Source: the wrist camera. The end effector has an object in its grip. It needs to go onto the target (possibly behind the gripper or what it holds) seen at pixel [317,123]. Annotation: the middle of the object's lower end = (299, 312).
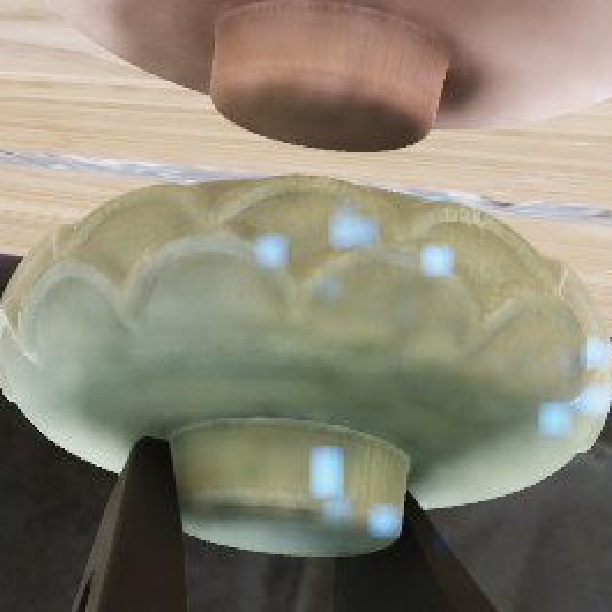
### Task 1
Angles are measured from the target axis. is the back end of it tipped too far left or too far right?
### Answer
right
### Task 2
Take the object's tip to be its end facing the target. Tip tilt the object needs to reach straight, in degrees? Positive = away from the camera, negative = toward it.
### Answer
-20°
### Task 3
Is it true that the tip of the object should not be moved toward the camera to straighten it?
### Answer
No
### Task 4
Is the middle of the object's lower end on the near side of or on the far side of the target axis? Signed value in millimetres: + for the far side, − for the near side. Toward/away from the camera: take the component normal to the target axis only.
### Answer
2.3
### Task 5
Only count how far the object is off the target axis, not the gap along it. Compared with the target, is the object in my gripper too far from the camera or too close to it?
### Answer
It's too far from the camera.
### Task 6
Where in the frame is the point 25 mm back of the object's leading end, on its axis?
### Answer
(280, 521)
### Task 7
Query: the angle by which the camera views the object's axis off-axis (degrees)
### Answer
65°
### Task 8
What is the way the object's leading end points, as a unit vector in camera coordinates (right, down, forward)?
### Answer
[0.11, -0.93, 0.34]
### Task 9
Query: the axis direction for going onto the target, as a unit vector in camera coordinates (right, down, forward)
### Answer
[0.17, -0.99, -0.01]
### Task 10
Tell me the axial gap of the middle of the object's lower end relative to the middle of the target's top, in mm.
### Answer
21.5 mm
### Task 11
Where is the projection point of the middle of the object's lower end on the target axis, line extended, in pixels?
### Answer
(285, 308)
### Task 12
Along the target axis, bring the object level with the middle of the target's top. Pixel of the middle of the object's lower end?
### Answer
(330, 131)
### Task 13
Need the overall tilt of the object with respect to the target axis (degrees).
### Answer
20°
